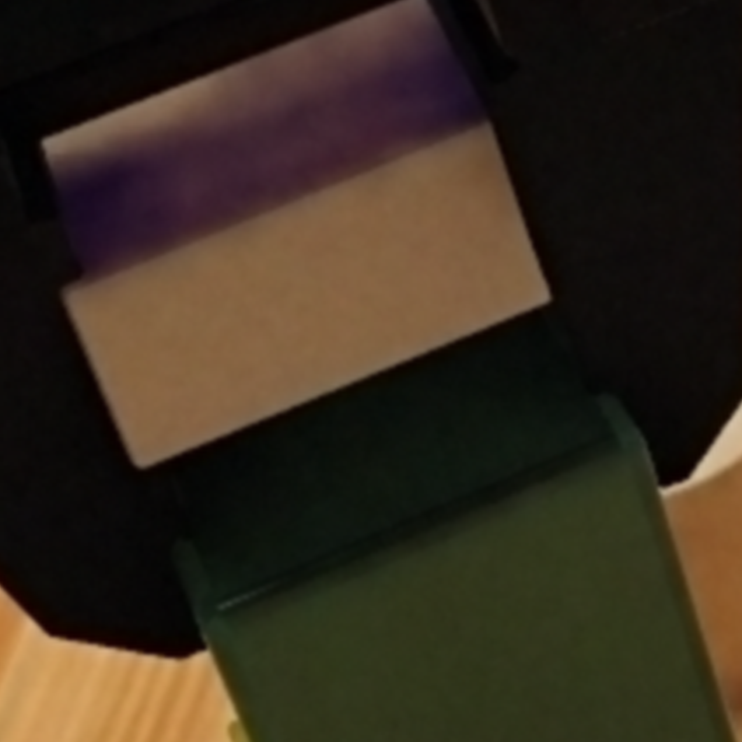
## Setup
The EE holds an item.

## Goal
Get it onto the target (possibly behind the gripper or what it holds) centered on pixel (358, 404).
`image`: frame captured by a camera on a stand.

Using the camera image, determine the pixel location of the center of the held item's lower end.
(309, 263)
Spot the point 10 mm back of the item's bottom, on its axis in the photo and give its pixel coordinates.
(262, 139)
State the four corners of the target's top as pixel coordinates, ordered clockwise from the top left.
(99, 377), (505, 209), (647, 433), (193, 625)
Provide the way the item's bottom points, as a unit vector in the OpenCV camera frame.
[0.28, 0.75, 0.59]
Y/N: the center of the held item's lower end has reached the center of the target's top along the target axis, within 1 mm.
No
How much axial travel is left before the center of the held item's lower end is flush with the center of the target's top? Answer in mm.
9 mm
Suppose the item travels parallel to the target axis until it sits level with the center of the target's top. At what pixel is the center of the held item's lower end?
(347, 364)
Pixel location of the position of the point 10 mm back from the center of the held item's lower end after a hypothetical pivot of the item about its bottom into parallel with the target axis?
(262, 137)
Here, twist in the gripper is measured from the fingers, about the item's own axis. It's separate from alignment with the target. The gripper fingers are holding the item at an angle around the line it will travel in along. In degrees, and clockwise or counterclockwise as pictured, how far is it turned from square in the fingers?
1.5 degrees, counterclockwise
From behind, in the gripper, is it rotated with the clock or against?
against
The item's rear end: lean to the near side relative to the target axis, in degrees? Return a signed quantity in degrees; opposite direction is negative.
+1.4
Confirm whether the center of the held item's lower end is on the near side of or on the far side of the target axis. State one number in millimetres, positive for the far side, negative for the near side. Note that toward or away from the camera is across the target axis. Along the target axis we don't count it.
+5
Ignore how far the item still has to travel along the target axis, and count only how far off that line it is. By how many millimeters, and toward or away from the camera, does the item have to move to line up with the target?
5 mm toward the camera.
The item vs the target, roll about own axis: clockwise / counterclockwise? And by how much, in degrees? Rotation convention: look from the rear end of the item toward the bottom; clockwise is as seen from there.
Clockwise, 1.1 deg
